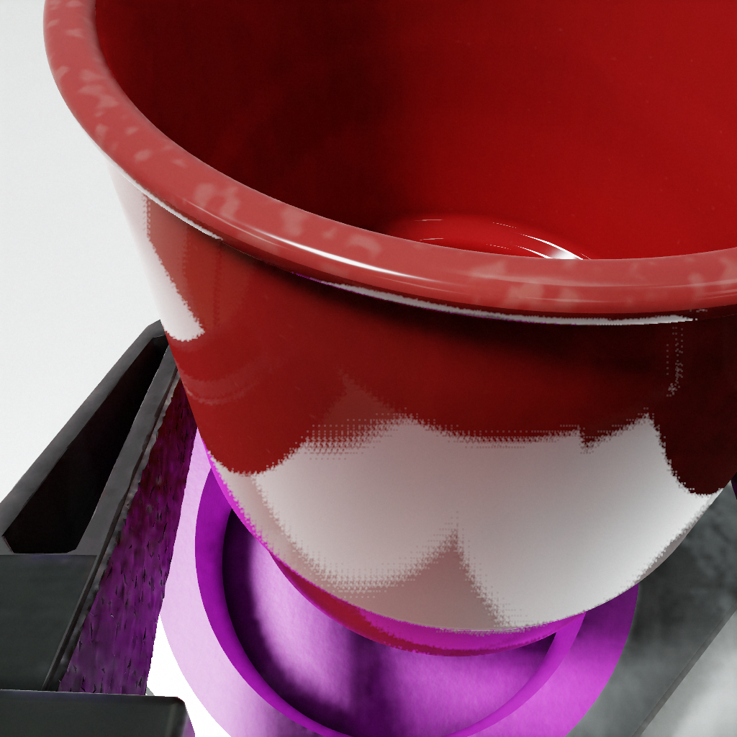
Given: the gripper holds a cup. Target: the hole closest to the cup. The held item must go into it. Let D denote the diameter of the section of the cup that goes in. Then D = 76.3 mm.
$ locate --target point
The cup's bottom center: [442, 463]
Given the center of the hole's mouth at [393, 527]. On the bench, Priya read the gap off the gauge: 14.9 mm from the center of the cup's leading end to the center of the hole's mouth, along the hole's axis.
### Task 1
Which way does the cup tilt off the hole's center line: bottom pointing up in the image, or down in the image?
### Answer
Down
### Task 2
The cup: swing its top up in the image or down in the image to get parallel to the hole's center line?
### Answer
Down
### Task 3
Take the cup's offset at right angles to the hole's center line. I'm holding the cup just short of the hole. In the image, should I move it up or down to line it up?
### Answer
down
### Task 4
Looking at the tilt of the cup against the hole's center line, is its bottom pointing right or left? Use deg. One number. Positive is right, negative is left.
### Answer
-2
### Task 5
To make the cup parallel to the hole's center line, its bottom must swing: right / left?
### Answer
Right
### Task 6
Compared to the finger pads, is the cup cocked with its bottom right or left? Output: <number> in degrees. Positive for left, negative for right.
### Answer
1
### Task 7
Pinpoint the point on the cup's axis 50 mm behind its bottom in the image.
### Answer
[472, 263]
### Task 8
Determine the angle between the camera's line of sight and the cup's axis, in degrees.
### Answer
31°
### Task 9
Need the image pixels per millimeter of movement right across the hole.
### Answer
5.2
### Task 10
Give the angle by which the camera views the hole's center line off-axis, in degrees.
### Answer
12°
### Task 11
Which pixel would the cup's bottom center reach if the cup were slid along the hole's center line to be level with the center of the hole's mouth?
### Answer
[438, 484]
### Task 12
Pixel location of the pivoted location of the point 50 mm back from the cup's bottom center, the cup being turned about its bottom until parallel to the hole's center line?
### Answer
[464, 343]
